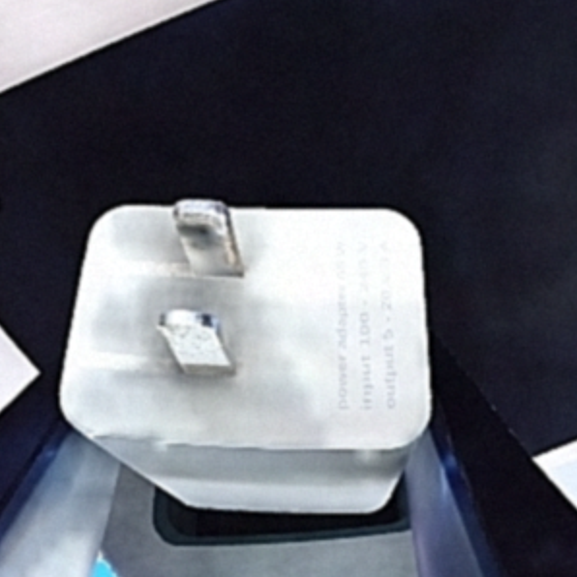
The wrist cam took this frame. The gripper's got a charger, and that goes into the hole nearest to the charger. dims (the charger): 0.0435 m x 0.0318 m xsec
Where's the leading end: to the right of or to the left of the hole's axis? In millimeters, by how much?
left, 0.3 mm

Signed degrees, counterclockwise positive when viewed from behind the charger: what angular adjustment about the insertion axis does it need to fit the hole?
+5.8

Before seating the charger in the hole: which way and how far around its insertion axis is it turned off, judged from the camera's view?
clockwise 5.8°

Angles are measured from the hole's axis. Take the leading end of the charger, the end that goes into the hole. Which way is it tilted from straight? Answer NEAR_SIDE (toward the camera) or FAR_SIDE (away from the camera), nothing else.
FAR_SIDE

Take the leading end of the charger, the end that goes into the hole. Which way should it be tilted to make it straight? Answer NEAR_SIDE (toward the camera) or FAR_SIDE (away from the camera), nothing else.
NEAR_SIDE
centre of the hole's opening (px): [287, 457]
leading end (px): [283, 437]
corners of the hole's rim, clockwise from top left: [176, 395], [392, 381], [421, 519], [164, 536]
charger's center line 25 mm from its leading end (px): [273, 407]
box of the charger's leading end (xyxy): [171, 362, 394, 512]
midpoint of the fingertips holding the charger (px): [265, 354]
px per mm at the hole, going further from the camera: 3.8
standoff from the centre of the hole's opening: 7.0 mm
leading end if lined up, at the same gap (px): [285, 438]
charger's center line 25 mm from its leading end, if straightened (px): [273, 357]
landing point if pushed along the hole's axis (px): [286, 456]
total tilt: 23.3 degrees
